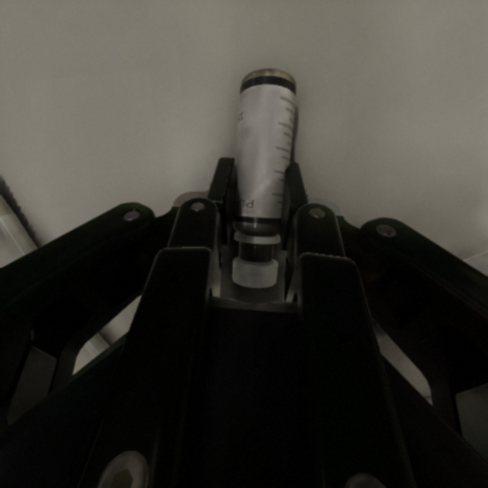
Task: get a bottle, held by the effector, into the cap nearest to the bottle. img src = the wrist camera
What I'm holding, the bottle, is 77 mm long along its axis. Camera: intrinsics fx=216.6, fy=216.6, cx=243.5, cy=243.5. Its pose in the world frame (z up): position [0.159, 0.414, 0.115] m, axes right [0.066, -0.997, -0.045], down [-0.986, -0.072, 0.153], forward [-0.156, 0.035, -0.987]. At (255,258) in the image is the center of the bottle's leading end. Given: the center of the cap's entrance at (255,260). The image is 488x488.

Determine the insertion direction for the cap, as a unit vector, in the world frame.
[-1.00, 0.00, -0.01]

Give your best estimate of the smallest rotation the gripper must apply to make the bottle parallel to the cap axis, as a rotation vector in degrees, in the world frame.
[0, 0, 0]

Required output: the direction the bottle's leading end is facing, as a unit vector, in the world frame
[-1.00, 0.00, -0.01]
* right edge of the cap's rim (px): (274,262)
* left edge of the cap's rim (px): (237,259)
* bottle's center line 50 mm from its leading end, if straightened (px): (263,150)
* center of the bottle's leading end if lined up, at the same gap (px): (255,258)
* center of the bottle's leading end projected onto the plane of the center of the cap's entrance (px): (255,260)
